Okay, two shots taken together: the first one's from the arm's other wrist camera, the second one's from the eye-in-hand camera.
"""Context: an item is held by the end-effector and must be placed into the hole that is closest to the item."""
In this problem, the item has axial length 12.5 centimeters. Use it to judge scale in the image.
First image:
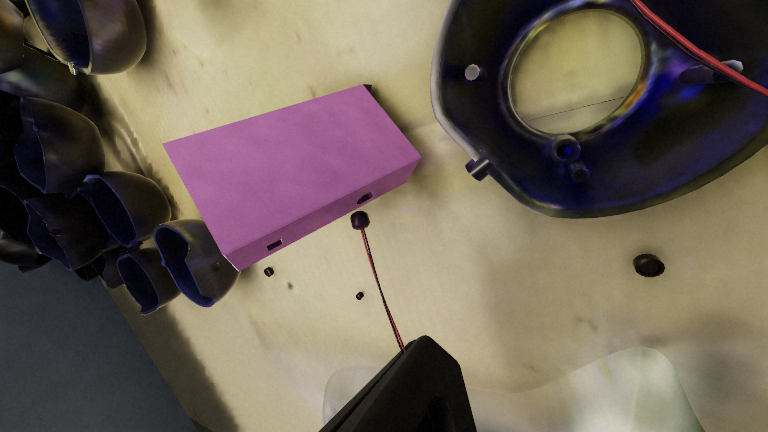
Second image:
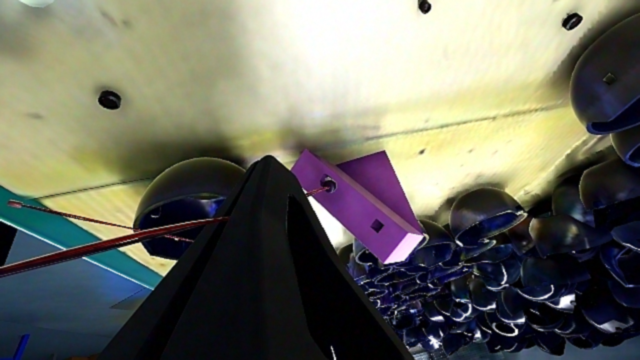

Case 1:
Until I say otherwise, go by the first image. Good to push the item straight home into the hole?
No. Swing the item's back end 15° to the right and 12° away from the viewer, pivoting on its leading end. Shift the item 6 mm to the right and 1 mm away from the viewer. Then push it straight in.
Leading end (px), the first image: [358, 213]
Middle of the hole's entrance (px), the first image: [365, 197]
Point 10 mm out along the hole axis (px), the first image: [382, 219]
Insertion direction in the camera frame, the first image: [-0.57, -0.79, 0.21]
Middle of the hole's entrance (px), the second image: [325, 181]
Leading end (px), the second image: [331, 185]
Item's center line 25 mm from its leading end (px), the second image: [315, 189]
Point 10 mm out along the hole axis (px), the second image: [315, 177]
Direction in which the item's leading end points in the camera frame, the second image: [0.28, -0.05, 0.96]
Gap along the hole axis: 4 mm
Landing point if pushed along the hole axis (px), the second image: [334, 186]
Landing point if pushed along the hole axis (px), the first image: [352, 205]

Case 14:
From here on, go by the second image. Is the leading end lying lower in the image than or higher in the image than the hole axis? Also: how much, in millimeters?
0 mm

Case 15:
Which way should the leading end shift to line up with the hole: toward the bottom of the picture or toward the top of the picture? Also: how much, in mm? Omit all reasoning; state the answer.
0 mm
